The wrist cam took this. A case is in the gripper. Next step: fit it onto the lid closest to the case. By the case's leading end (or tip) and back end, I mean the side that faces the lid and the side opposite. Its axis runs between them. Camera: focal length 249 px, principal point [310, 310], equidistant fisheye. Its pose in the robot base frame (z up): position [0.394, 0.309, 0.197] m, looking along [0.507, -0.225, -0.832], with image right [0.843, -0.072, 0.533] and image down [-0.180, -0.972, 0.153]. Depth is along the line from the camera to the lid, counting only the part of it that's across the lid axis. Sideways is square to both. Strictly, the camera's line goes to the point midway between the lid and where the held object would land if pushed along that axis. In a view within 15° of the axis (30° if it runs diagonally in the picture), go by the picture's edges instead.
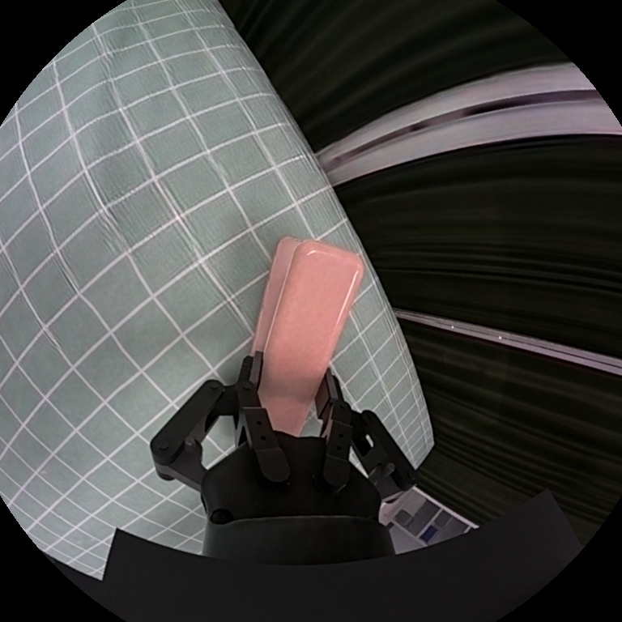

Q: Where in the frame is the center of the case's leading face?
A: [289, 369]
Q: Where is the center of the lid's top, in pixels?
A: [279, 349]
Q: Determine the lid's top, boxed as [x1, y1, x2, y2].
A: [236, 232, 326, 442]
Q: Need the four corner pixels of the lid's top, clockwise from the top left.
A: [281, 232], [326, 250], [280, 439], [236, 442]
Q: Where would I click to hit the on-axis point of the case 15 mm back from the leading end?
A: [290, 380]
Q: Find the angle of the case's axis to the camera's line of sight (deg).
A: 32
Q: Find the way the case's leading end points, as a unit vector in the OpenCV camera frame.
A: [-0.12, -0.31, 0.94]
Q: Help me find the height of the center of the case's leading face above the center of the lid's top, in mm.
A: 34.9
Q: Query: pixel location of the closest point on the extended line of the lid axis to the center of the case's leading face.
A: [298, 362]
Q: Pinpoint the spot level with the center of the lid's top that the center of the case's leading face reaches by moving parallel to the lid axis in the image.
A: [271, 355]
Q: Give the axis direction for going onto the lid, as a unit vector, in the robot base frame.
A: [0.00, 0.00, -1.00]
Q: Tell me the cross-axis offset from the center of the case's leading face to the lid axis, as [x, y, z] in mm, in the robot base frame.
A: [8.3, 3.3, 0.0]
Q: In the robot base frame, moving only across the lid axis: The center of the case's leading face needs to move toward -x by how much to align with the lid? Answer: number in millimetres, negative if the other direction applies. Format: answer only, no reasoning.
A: -8.3
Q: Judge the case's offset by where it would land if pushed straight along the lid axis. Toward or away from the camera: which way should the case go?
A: Away from the camera
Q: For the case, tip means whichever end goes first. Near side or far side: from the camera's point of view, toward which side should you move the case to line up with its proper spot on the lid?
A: Far side
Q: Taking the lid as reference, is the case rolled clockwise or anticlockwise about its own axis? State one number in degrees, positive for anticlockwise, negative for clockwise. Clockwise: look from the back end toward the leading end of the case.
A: 1
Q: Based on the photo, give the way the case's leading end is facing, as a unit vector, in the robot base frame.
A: [0.43, 0.10, -0.90]
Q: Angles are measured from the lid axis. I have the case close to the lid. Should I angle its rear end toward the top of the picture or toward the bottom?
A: Top
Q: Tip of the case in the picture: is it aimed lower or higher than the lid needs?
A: higher
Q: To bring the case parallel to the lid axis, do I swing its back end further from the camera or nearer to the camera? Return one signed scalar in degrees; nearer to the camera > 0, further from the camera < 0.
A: -14
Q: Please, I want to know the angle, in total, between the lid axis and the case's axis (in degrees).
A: 26
